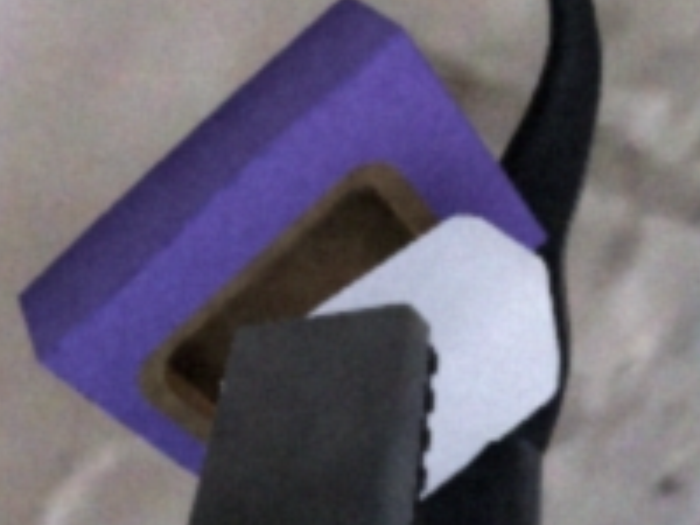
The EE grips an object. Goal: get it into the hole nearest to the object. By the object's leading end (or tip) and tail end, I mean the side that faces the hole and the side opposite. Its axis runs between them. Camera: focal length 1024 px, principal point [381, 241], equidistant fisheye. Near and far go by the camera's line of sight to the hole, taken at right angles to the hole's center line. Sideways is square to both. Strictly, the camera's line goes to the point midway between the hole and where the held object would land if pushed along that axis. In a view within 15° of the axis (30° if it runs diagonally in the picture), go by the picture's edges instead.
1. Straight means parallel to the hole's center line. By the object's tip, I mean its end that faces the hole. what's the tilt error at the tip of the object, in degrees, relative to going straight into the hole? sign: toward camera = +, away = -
+7°
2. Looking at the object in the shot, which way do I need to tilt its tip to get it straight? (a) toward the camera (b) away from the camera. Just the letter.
b
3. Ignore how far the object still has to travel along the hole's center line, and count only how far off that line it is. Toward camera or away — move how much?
7.3 mm away from the camera.
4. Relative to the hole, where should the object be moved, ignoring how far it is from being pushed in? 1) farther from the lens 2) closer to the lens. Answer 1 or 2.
1
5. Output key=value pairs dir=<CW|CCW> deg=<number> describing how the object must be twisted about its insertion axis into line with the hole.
dir=CCW deg=17
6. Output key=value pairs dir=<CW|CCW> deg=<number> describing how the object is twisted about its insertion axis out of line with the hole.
dir=CW deg=17
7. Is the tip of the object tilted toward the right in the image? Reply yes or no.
no
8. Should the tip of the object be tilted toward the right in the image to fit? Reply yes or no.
yes
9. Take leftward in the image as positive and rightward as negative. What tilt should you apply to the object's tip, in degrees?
-7°
